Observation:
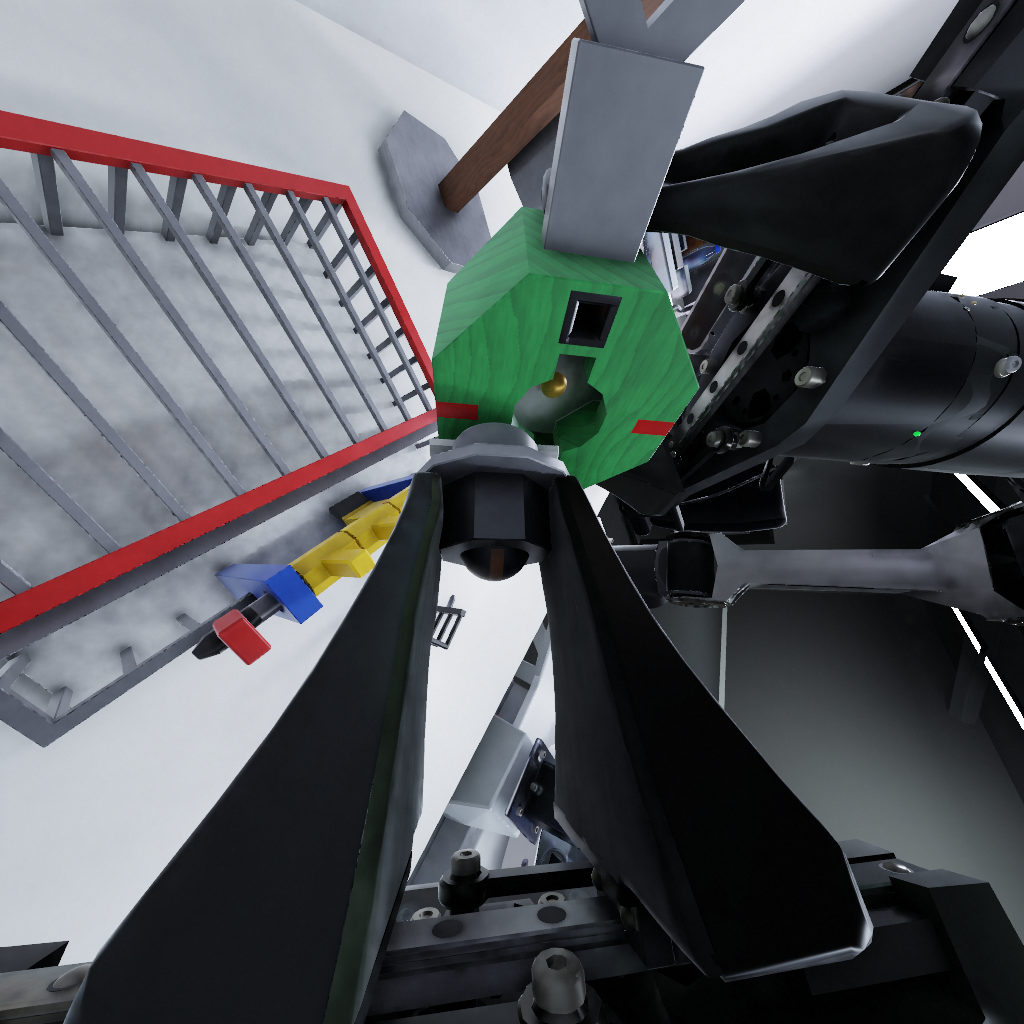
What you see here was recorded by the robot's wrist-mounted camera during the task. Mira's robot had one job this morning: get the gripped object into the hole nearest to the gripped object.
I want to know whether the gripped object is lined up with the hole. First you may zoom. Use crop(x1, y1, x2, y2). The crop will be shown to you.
crop(350, 310, 680, 640)
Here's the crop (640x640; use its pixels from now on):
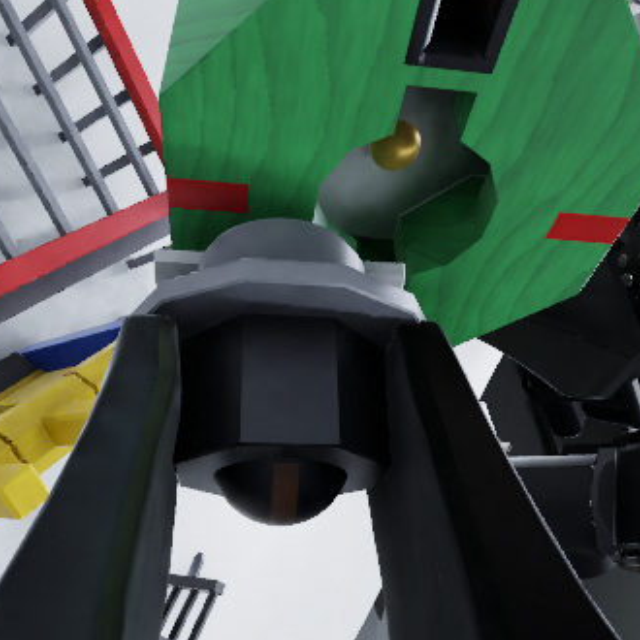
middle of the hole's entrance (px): [405, 211]
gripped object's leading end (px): [280, 263]
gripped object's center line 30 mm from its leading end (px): [280, 462]
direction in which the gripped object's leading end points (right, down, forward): [-0.02, -0.92, 0.39]
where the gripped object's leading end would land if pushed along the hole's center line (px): [281, 245]
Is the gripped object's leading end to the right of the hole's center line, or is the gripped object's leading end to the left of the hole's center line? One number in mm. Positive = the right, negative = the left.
-18.2
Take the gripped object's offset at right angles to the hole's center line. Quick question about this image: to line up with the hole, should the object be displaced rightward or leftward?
It should be displaced rightward.
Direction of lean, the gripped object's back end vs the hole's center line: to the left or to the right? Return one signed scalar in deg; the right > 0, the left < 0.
-1
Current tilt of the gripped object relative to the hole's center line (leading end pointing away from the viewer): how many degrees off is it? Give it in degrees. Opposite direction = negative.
-11
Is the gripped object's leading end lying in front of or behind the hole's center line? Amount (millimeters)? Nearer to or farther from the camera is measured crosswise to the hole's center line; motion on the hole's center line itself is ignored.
behind, 4.6 mm
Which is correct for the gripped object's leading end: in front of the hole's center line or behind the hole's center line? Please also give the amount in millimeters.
behind, 4.6 mm
